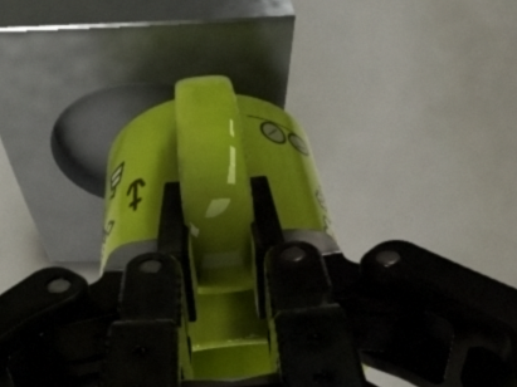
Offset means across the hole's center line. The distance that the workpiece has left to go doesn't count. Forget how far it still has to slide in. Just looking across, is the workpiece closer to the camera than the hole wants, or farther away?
closer
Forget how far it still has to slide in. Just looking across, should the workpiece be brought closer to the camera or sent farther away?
farther away
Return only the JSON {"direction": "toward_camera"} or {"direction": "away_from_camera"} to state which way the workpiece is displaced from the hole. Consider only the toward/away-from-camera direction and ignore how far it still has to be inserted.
{"direction": "toward_camera"}
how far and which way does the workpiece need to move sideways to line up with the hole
27 mm left
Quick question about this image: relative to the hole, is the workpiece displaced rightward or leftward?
It's displaced rightward.
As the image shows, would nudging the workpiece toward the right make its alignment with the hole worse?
Yes
